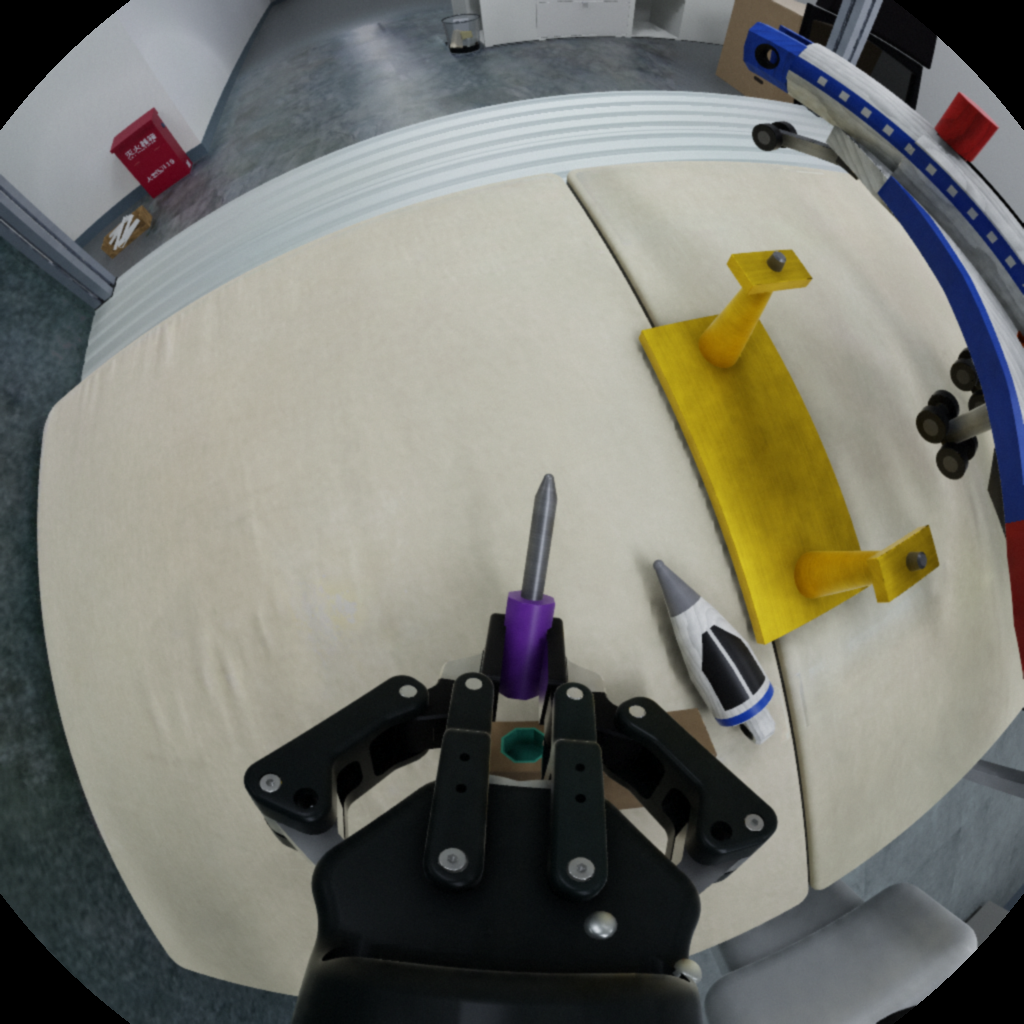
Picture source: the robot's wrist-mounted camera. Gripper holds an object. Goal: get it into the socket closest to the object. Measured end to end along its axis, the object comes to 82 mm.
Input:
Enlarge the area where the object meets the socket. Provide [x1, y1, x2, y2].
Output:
[320, 540, 640, 860]
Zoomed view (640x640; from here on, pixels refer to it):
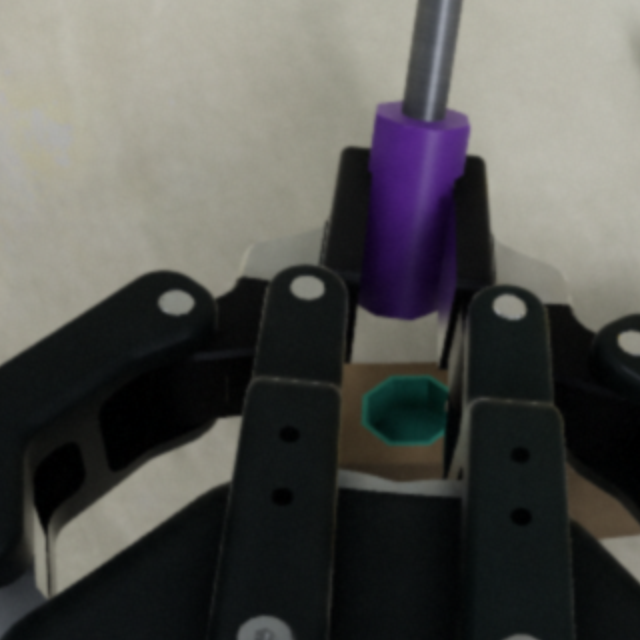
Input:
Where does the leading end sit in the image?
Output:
(394, 298)
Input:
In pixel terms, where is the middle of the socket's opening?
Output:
(410, 409)
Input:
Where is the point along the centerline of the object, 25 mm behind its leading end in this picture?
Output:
(413, 180)
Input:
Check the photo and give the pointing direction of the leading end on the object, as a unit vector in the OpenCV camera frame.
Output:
[-0.13, 0.99, 0.09]
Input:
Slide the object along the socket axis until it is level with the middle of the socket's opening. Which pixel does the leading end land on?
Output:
(400, 399)
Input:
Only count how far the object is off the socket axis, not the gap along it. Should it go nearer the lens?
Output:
Yes
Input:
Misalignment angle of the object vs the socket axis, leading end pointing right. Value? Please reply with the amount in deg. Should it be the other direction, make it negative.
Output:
-11
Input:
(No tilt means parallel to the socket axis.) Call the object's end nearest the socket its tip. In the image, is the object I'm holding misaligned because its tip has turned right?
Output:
No
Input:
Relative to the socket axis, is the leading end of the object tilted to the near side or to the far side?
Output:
near side
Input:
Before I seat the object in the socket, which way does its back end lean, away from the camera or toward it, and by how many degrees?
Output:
Away from the camera, by 14 degrees.
